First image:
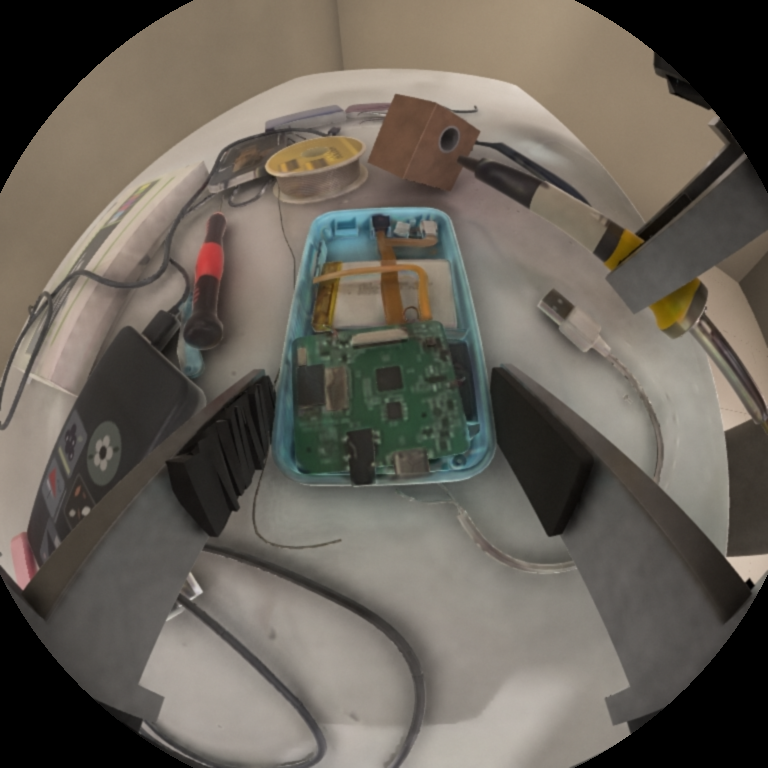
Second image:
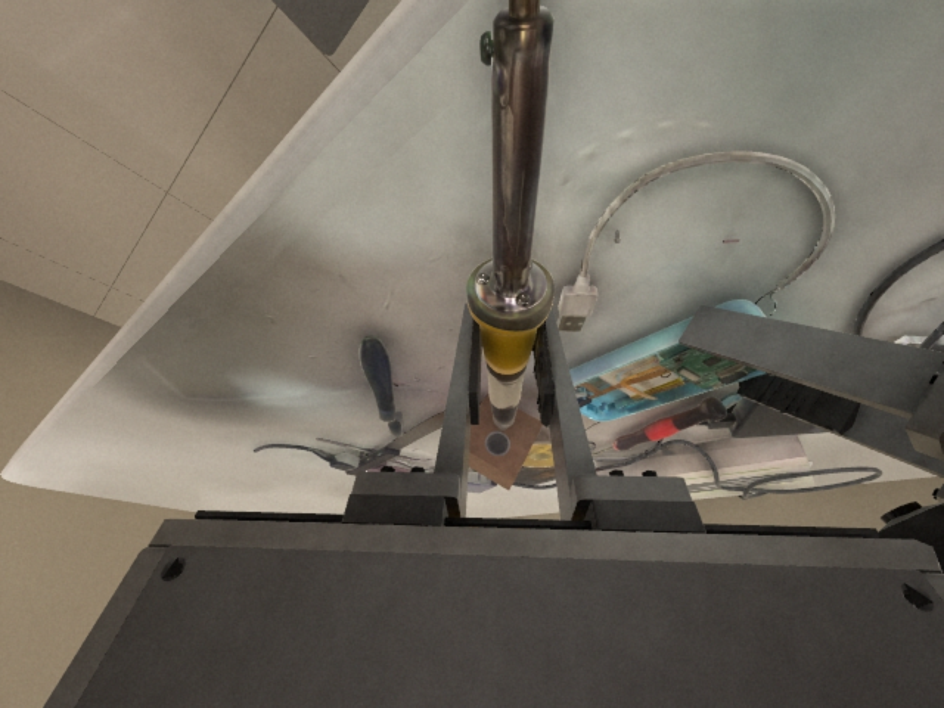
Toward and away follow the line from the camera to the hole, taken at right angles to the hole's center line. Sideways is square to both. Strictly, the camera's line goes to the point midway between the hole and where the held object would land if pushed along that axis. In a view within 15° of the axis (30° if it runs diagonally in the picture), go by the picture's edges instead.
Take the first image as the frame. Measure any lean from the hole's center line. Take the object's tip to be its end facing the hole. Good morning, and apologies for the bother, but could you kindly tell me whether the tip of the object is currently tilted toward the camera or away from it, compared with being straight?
Toward

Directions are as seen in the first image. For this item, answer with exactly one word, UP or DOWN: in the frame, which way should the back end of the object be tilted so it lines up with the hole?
DOWN

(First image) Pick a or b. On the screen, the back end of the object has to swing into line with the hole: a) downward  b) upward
a

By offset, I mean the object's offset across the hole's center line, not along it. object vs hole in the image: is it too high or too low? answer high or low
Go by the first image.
low
